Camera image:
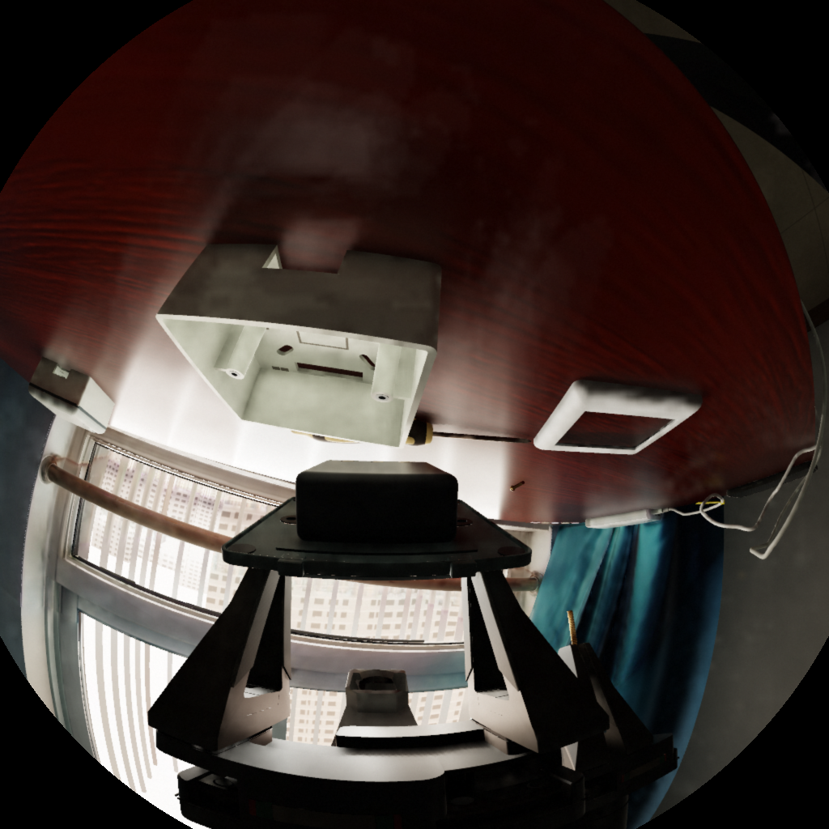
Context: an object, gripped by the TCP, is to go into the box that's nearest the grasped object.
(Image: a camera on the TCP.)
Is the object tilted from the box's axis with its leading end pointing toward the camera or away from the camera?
toward

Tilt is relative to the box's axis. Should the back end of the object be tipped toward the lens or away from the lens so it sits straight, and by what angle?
Toward the lens, 17°

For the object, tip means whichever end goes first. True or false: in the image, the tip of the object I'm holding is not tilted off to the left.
False

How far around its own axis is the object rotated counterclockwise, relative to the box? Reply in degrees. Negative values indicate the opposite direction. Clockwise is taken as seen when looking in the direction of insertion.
0

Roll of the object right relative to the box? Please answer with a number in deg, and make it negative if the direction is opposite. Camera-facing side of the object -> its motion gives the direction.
0

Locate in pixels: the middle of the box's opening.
(300, 396)

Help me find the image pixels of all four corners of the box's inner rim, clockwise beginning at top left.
(159, 318), (429, 350), (399, 447), (241, 419)

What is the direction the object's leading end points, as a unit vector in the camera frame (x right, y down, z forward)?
[0.02, -1.00, 0.07]

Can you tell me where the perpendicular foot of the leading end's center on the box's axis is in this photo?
(286, 449)

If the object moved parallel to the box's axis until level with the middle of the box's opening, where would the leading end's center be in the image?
(385, 410)

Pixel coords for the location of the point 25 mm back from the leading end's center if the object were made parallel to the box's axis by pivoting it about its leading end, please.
(366, 537)

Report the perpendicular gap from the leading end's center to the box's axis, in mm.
33.1 mm
